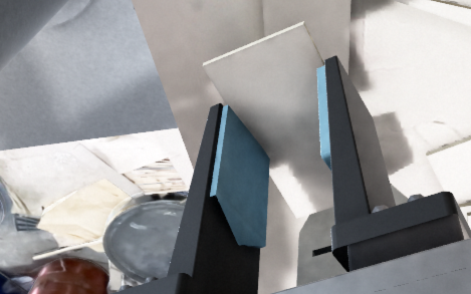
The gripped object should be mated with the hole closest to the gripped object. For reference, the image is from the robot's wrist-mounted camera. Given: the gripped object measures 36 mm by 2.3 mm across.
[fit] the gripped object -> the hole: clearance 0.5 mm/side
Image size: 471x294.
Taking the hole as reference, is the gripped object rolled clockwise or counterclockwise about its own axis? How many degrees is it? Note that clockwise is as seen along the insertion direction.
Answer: 0°
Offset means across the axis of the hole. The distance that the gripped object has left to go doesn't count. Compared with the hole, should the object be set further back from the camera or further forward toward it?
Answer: Further back
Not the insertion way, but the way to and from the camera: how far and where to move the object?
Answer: 4 mm farther from the camera
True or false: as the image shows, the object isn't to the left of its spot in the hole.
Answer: True
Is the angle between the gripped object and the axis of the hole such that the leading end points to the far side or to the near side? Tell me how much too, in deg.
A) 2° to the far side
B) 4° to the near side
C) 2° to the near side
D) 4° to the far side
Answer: C
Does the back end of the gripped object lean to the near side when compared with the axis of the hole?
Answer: no
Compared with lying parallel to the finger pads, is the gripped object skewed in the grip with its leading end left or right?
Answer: left
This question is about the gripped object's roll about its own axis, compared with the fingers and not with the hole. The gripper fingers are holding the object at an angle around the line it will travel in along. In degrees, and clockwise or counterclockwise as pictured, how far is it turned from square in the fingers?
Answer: 2 degrees, counterclockwise
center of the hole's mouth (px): [354, 242]
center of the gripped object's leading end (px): [339, 202]
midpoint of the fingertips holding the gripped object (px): [292, 114]
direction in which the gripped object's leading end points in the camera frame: [0.42, 0.77, 0.48]
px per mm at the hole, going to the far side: 1.8
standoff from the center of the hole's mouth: 25 mm
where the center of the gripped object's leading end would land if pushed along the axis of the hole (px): [363, 245]
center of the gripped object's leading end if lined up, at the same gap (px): [330, 199]
